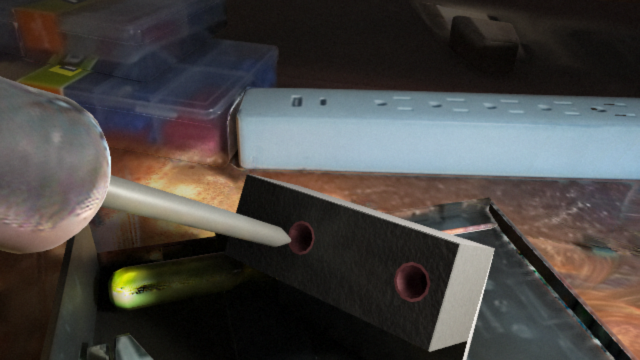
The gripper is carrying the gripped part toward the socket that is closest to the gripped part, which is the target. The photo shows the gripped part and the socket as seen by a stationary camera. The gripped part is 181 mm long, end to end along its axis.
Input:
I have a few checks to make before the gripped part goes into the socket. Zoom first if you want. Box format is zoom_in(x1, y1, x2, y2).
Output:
zoom_in(160, 160, 320, 320)
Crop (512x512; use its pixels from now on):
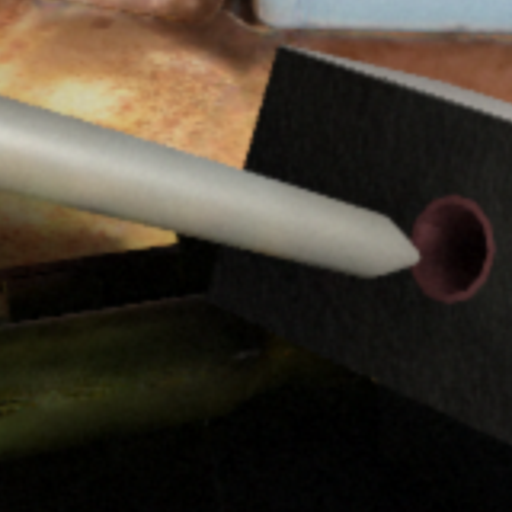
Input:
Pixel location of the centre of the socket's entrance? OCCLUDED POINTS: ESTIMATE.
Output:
(450, 248)
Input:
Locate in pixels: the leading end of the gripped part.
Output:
(411, 256)
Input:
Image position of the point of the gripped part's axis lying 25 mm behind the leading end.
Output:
(265, 213)
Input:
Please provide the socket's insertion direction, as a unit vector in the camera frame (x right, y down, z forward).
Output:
[0.57, 0.15, 0.81]
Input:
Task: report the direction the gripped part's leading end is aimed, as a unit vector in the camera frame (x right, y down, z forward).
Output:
[0.38, 0.23, 0.89]
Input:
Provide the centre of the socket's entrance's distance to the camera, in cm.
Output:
15.1 cm
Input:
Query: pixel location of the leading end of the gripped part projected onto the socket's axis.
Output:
(425, 246)
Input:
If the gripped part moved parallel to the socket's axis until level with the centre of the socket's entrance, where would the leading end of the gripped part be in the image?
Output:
(436, 259)
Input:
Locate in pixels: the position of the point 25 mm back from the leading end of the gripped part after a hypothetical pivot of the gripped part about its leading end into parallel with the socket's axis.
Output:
(209, 238)
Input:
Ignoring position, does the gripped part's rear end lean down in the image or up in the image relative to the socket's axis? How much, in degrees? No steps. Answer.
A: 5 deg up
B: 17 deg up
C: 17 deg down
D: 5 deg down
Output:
A
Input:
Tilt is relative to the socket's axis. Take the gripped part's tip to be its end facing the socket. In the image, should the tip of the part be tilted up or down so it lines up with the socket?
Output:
up
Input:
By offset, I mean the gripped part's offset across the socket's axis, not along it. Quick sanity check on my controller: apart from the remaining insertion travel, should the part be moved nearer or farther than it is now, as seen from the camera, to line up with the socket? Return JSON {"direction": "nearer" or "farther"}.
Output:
{"direction": "nearer"}
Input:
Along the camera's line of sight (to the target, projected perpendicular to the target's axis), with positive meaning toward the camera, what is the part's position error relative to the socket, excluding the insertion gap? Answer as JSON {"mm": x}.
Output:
{"mm": -1.5}
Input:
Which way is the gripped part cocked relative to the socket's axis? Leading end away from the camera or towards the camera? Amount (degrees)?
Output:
11 deg away
